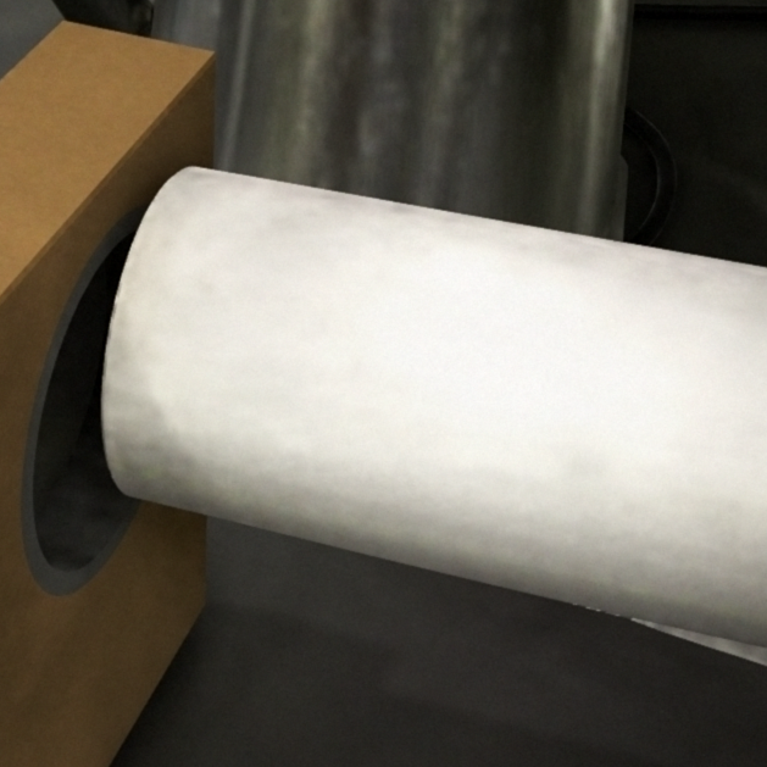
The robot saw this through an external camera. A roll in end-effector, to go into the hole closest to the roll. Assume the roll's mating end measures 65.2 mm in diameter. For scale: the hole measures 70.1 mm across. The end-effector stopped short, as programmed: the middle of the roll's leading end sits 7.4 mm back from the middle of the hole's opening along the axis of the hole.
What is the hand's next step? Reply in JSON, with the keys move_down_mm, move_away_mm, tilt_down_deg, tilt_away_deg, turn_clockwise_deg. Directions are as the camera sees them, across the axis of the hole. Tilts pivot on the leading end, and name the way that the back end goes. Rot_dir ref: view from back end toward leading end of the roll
{"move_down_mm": 15.6, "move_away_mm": 3.3, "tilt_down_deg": 3, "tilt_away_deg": -2, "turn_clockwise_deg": 0}
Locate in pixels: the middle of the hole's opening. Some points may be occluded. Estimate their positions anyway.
(112, 401)
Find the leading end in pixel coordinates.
(162, 332)
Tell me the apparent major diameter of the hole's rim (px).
356 px
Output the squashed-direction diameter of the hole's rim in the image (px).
120 px
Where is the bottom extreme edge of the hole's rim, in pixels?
(66, 573)
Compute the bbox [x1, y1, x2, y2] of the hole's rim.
[33, 227, 182, 571]
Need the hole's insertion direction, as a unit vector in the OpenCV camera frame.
[-0.92, -0.25, 0.31]
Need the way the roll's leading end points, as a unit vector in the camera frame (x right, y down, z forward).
[-0.94, -0.20, 0.28]
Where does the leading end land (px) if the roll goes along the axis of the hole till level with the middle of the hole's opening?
(127, 323)
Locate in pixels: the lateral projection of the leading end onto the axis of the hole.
(146, 410)
